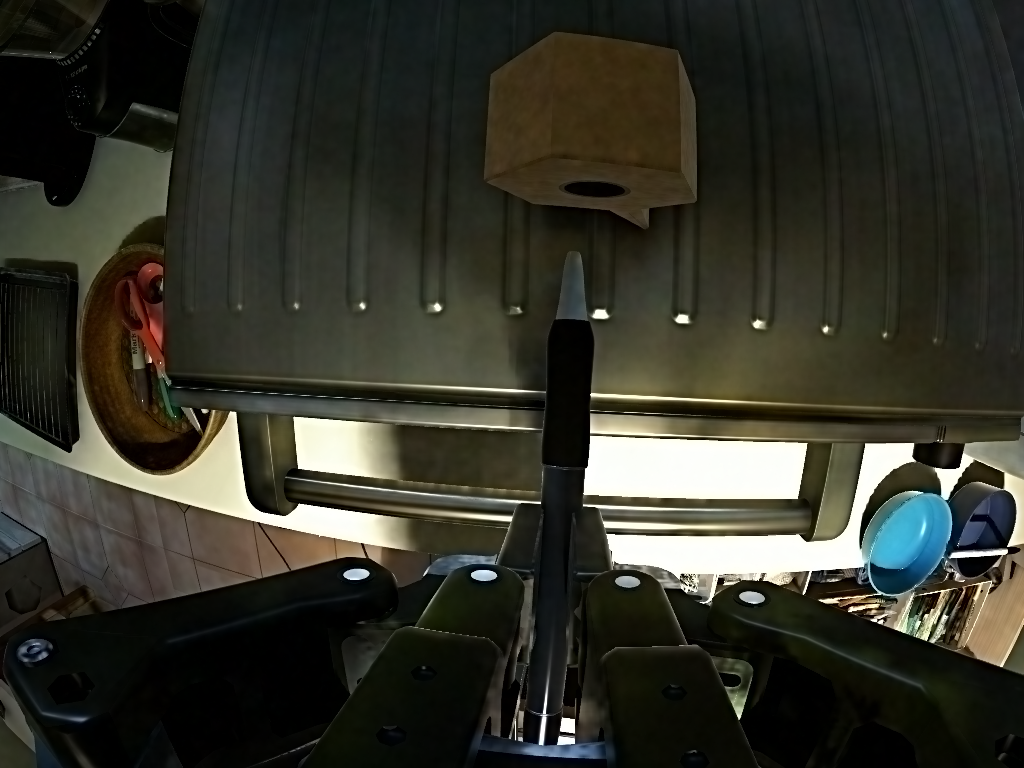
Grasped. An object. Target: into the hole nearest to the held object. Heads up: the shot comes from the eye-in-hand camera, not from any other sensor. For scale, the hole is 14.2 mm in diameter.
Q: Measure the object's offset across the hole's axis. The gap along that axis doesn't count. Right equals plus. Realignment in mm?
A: 4.2 mm

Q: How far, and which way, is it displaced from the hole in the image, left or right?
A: 4.2 mm left

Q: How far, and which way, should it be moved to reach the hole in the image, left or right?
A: 4.2 mm right

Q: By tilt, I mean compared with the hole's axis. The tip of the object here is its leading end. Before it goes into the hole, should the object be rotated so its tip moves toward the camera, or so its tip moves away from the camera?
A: It should be rotated so its tip moves toward the camera.

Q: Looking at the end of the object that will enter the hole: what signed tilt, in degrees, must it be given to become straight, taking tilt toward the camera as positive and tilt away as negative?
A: 8°

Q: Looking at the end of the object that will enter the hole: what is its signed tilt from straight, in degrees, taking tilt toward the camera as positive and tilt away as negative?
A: -8°
